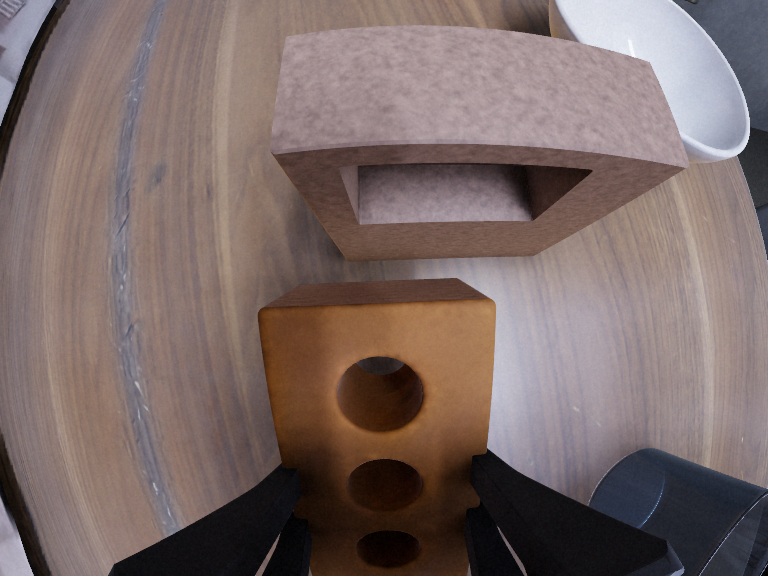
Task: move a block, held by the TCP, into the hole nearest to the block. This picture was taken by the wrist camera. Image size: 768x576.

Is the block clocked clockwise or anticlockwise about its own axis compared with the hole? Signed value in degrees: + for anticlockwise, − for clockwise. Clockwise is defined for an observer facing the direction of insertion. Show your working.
Across its leading end, its midline runs from (279, 293) to (475, 285)
Matched to the hole, that would run from (280, 293) to (476, 286)
So it's rolled about 1° clockwise
Answer: -1
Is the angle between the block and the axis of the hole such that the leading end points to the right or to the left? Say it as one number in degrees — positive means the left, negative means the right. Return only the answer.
-1
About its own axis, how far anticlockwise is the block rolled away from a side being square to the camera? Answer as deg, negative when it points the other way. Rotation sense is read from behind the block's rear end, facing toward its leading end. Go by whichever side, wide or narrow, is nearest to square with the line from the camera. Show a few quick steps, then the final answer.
Across its leading end, its midline runs from (279, 293) to (475, 285)
Square to the camera, that would run from (278, 294) to (474, 285)
So it's rolled about 1° anticlockwise
Answer: +1
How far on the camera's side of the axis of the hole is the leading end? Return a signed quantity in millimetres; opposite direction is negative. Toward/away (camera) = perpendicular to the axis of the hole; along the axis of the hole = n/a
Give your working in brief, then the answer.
Leading end at (376, 290), hole at (460, 198)
Gap along the axis ≈ 21.8 mm
Pushed straight in, it lands at (374, 212)
Its miss has a component of 9.6 px further from the camera
Scale that way ≈ 1.27 px/mm
Offset = 9.6 / 1.27 = 7.6 mm
Answer: -7.6
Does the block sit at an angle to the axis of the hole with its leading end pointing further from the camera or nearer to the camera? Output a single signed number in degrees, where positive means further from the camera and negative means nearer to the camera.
-16
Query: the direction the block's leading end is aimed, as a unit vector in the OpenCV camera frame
[-0.04, -0.99, -0.15]
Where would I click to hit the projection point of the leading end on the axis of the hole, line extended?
(467, 282)
